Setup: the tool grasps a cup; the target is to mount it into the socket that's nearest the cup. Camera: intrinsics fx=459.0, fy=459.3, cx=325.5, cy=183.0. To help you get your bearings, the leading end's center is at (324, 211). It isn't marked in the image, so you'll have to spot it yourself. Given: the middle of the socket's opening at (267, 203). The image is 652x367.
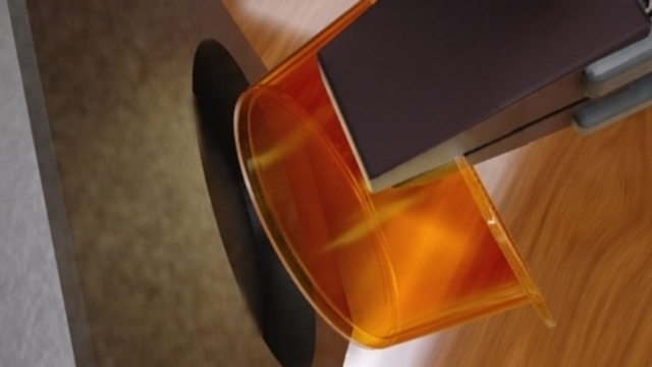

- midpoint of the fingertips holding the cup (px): (346, 142)
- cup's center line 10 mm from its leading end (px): (354, 195)
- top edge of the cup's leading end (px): (262, 90)
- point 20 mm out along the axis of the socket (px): (340, 182)
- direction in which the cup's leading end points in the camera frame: [-0.84, 0.46, 0.29]
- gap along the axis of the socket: 13 mm
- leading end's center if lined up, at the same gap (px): (314, 189)
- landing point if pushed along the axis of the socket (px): (280, 223)

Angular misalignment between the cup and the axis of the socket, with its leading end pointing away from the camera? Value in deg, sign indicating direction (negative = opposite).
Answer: +13.3

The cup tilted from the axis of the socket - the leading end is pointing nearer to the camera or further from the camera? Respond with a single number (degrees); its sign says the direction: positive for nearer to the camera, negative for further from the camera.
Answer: -13.3

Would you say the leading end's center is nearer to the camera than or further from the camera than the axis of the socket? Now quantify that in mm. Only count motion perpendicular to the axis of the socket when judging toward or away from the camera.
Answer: further, 8 mm

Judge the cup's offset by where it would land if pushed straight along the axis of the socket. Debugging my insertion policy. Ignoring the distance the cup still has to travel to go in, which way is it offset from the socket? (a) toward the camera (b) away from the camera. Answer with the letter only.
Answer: b
